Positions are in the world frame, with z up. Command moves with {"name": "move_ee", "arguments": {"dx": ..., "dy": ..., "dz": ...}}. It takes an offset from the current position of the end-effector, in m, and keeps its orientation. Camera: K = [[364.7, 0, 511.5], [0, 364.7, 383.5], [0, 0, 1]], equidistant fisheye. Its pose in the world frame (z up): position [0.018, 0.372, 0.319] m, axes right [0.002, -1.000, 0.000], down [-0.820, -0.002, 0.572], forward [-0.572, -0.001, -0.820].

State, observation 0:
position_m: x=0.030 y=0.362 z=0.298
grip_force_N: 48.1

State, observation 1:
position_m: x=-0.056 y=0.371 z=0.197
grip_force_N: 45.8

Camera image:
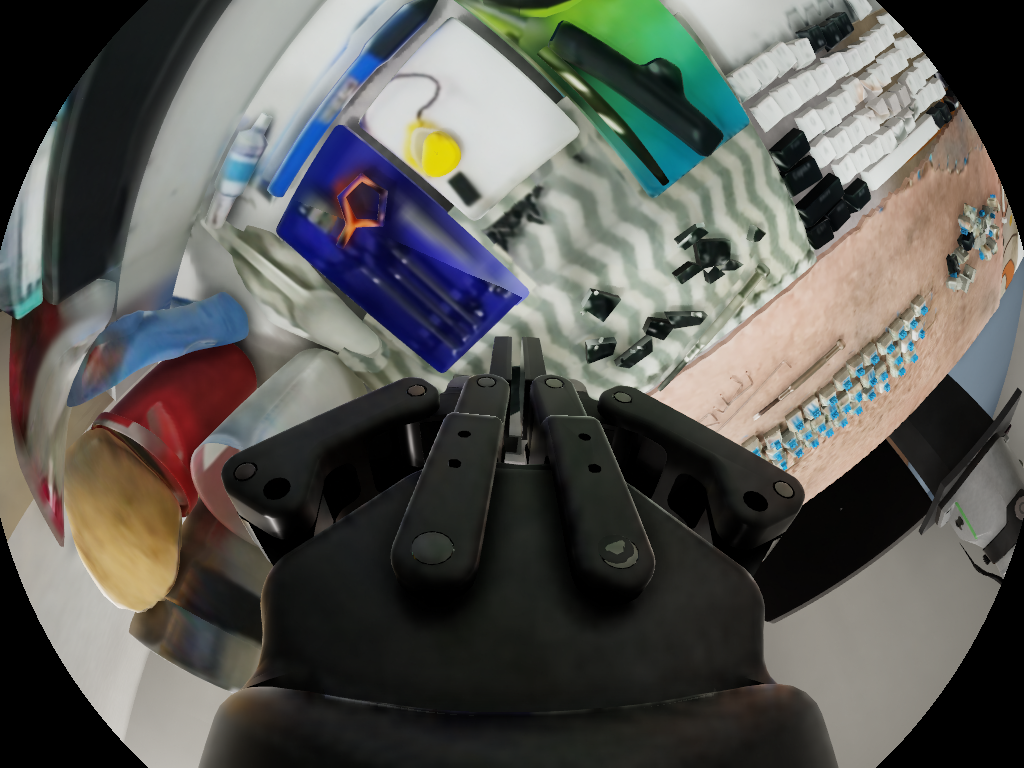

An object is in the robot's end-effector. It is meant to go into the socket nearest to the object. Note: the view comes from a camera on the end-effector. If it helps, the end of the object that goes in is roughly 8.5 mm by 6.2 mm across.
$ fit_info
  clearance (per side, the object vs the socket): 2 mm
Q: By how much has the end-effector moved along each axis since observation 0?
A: x=-0.086 y=0.009 z=-0.101

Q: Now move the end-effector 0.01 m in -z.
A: {"name": "move_ee", "arguments": {"dx": 0.000, "dy": 0.000, "dz": -0.010}}

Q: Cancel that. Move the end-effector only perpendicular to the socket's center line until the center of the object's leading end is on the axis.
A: {"name": "move_ee", "arguments": {"dx": 0.000, "dy": 0.000, "dz": 0.000}}
